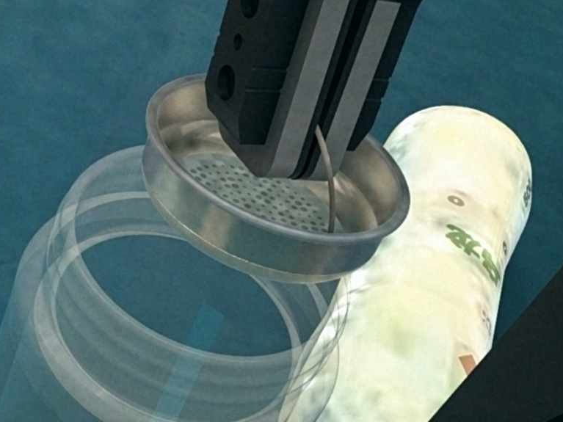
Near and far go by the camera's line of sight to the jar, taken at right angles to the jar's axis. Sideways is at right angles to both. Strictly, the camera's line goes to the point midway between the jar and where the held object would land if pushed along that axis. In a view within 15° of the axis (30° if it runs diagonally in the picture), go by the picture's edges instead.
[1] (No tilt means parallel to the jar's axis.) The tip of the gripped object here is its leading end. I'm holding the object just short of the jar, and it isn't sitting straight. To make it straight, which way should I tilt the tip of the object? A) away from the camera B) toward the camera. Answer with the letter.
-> A
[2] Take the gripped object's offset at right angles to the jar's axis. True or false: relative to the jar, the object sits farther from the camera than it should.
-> True
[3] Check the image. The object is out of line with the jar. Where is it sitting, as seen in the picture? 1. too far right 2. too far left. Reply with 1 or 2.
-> 1
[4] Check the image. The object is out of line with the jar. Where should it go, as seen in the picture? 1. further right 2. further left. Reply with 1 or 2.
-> 2
